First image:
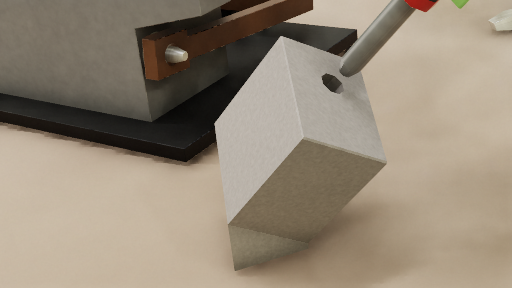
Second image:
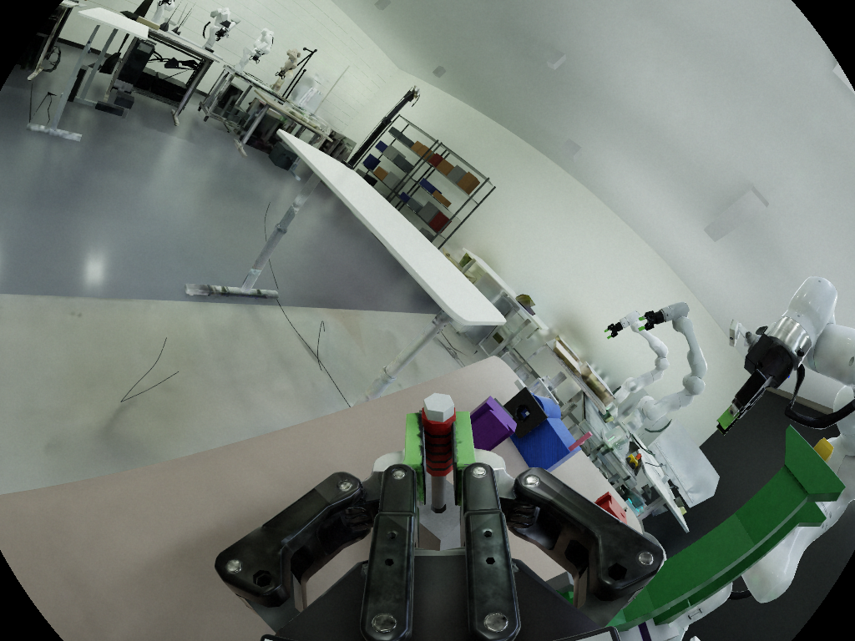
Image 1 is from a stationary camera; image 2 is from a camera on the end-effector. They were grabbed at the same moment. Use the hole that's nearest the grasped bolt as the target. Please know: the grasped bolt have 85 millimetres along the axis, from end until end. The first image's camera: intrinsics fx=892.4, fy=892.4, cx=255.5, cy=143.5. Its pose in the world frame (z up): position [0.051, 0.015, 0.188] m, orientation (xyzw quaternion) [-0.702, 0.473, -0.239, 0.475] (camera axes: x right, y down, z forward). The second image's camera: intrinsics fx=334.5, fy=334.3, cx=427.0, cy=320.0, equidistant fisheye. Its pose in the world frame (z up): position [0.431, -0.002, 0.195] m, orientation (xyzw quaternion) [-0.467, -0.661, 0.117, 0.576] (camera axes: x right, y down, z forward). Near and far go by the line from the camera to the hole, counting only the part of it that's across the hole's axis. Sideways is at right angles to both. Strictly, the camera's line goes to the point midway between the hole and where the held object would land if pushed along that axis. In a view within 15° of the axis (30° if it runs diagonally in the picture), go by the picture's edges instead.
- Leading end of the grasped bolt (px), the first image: (344, 72)
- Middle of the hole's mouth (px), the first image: (332, 83)
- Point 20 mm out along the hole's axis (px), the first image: (364, 46)
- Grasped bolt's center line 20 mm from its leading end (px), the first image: (376, 36)
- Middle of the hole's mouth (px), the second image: (438, 506)
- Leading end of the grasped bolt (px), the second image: (438, 505)
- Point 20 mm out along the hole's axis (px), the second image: (439, 490)
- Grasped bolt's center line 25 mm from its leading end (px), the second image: (438, 482)
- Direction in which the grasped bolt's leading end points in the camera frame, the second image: [0.02, 0.89, 0.45]
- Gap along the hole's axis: 5.4 mm
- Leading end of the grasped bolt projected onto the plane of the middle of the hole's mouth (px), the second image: (438, 510)
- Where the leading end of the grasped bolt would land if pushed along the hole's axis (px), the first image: (336, 82)
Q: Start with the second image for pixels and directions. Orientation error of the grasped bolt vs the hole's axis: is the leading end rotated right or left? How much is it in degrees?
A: 1 degree right
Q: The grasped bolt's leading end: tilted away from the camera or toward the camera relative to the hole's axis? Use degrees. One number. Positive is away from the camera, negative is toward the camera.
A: -2
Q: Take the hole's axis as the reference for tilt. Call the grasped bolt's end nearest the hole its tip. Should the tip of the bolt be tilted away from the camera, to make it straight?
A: Yes
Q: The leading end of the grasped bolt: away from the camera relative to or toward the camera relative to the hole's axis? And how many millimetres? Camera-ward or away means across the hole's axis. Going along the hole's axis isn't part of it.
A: 2.3 mm toward
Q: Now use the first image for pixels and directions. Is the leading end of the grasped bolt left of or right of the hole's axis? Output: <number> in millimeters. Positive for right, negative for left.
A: +0.6
